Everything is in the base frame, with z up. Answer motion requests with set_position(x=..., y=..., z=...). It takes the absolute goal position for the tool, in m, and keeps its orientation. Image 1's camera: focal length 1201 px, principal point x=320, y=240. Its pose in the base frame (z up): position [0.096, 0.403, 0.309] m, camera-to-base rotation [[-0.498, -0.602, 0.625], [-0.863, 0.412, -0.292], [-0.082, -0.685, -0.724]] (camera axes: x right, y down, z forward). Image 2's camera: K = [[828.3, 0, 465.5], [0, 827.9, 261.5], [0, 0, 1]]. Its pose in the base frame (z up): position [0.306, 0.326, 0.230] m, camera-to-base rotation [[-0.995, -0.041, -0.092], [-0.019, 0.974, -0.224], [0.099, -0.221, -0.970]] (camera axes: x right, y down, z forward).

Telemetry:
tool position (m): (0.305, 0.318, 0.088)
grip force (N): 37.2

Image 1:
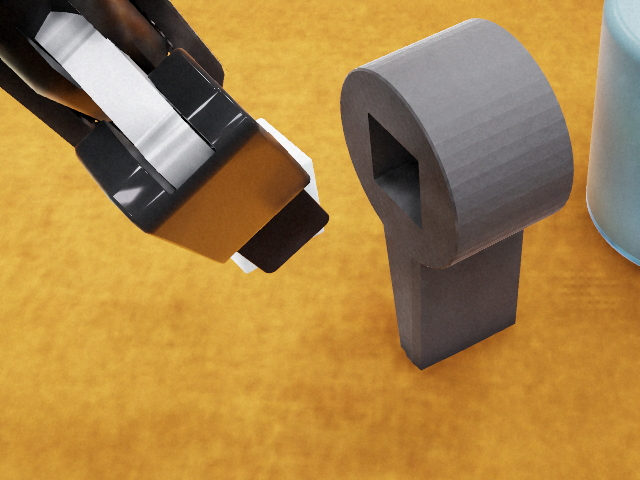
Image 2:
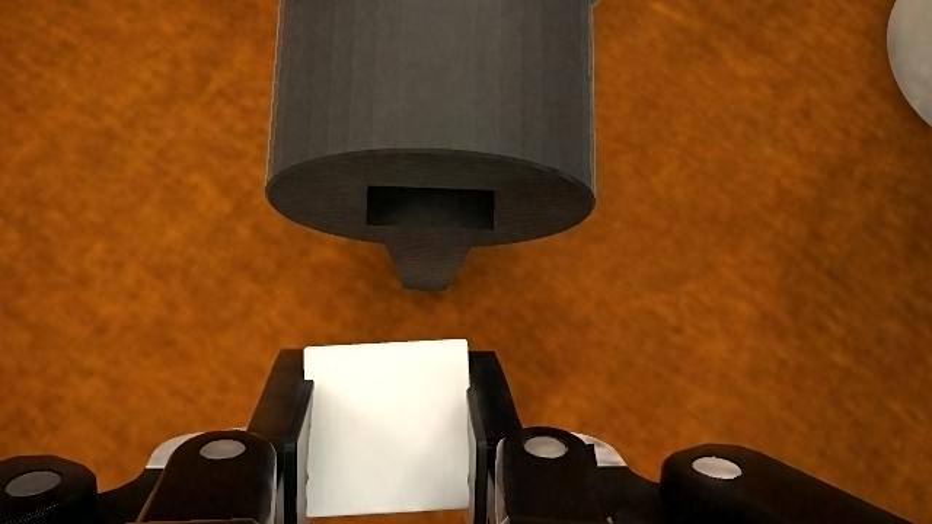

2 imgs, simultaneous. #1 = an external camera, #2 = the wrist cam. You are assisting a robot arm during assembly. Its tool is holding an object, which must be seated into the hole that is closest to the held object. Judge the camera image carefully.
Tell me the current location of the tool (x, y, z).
(0.305, 0.318, 0.088)

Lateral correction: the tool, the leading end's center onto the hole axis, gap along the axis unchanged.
set_position(x=0.299, y=0.318, z=0.079)

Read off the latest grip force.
37.2 N
